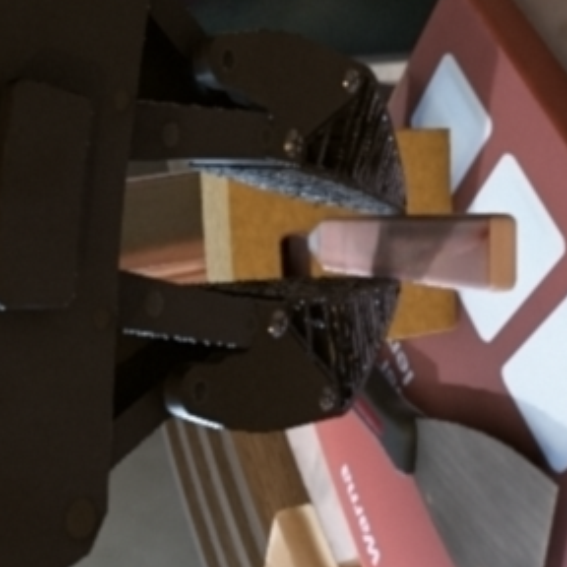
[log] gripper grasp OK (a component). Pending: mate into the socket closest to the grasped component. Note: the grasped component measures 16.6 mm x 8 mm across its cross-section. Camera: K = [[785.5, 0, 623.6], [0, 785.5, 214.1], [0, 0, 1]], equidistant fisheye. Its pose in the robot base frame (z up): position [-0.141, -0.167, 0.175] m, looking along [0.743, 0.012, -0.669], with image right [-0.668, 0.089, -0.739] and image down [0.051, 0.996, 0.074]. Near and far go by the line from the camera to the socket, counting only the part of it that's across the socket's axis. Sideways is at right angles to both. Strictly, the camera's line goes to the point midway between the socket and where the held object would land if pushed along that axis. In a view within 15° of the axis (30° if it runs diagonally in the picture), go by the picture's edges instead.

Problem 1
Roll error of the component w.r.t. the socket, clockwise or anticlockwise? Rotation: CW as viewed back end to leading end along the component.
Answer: clockwise
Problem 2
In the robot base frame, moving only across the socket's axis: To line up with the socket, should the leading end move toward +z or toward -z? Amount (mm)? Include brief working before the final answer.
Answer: Move toward the bottom of the picture ≈ 8.4 mm, along [0.12, 0.90, 0.41]
Move further from the camera ≈ 2.8 mm, along [0.05, 0.41, -0.91]
z: 8.4 × 0.41 + 2.8 × -0.91 = 0.9 mm
Answer: +z, 0.9 mm
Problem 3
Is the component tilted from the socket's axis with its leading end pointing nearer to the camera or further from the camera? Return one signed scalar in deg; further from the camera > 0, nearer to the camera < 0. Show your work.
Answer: If it were straight, the component would be seen about 21° from end-on
It's seen about 19° from end-on
Its back end leans 21 - 19 = 2° nearer to the camera, so its leading end points further from the camera
Answer: 2
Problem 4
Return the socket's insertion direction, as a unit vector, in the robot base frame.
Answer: [0.99, -0.13, 0.00]
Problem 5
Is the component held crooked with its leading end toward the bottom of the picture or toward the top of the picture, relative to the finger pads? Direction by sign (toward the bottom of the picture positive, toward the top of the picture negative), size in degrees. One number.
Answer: 0
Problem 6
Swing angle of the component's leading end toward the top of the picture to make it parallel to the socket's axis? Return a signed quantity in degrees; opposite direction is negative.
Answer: 4
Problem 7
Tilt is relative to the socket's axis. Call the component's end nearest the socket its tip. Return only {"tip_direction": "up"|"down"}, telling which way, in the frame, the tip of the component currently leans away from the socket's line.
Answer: {"tip_direction": "down"}
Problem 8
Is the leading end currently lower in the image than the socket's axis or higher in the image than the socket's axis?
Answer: higher
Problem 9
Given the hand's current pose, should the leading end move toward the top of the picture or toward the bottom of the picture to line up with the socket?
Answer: down
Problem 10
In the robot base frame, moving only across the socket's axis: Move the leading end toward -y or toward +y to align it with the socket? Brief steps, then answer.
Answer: Move toward the bottom of the picture ≈ 8.4 mm, along [0.12, 0.90, 0.41]
Move further from the camera ≈ 2.8 mm, along [0.05, 0.41, -0.91]
y: 8.4 × 0.9 + 2.8 × 0.41 = 8.7 mm
Answer: +y
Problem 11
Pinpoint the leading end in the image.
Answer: (310, 241)
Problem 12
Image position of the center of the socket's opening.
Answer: (295, 262)
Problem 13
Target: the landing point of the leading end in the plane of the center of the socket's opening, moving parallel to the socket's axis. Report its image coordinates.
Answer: (297, 237)
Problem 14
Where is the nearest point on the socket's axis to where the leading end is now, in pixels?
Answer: (309, 267)
